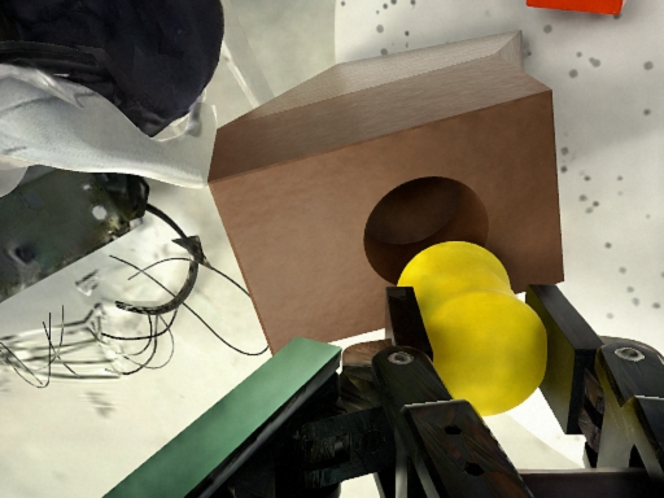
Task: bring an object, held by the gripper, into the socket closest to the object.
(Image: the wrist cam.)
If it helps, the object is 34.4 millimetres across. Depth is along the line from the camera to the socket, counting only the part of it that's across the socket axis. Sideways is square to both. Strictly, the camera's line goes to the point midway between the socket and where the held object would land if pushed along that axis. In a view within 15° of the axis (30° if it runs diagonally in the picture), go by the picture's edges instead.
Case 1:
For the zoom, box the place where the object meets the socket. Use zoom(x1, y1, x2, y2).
zoom(240, 80, 650, 490)
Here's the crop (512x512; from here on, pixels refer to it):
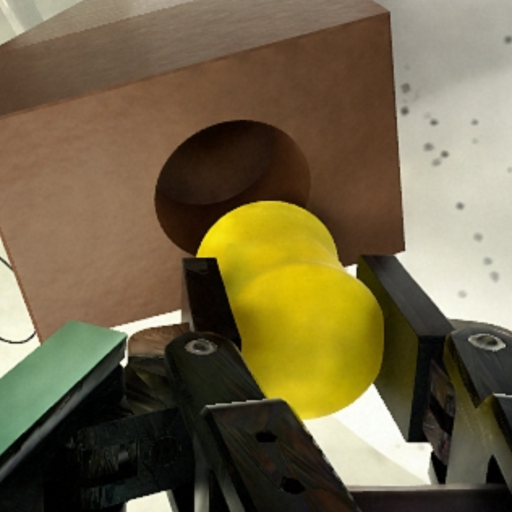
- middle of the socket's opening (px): (233, 193)
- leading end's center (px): (265, 268)
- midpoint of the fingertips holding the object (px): (283, 296)
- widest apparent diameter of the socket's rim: 160 px
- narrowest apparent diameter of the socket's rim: 135 px
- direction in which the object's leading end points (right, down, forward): [0.01, -0.29, 0.96]
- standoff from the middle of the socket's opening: 5 mm
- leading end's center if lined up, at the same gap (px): (238, 204)
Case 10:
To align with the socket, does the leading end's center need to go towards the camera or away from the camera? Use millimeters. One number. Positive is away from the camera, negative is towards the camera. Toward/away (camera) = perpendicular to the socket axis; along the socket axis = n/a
-20
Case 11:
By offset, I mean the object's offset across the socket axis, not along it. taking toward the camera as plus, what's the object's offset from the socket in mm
-20 mm
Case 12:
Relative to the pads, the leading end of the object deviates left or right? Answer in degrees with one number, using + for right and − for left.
0
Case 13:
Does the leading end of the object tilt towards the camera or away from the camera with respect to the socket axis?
away
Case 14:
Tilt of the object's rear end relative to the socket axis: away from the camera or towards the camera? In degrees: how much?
14° towards
